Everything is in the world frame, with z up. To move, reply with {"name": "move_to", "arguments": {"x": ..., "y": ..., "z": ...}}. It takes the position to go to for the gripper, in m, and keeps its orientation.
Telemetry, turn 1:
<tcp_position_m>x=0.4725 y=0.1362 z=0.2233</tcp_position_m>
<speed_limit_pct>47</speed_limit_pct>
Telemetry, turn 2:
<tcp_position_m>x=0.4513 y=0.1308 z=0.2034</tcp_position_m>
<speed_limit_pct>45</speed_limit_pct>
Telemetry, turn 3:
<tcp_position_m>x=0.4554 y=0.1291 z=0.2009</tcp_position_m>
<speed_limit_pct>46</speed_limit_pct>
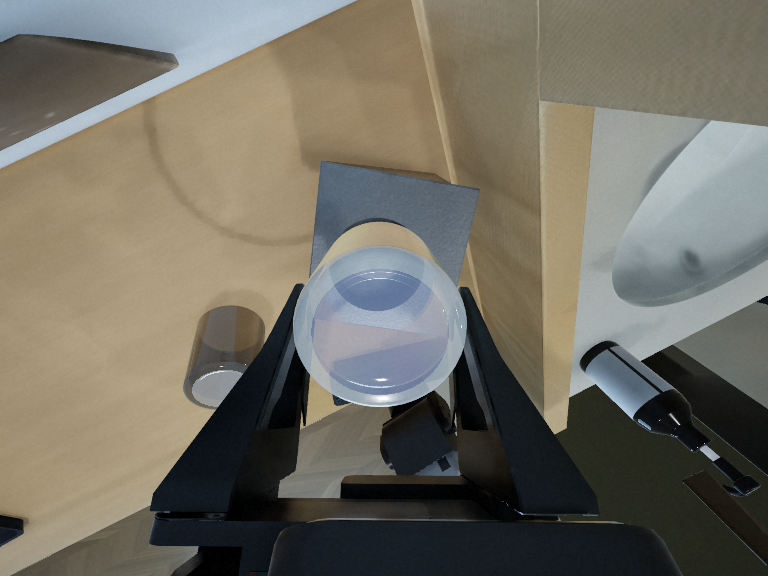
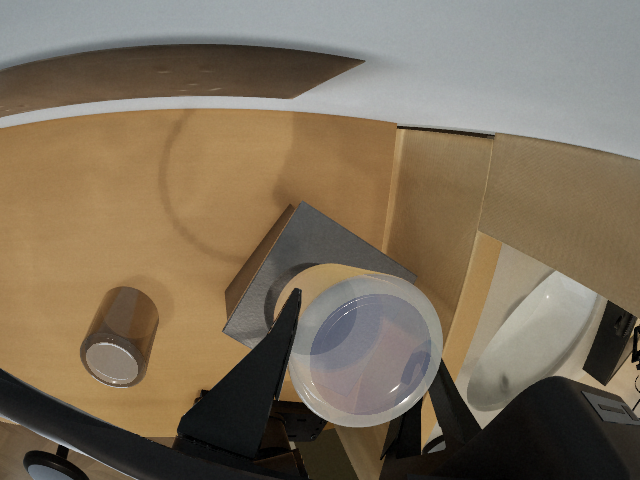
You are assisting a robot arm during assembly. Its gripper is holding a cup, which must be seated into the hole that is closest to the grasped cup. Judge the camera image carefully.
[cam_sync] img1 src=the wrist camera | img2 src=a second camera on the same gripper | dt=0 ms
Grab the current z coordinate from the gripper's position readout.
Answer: 0.2009
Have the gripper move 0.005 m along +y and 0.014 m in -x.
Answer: {"name": "move_to", "arguments": {"x": 0.4414, "y": 0.1341, "z": 0.2009}}
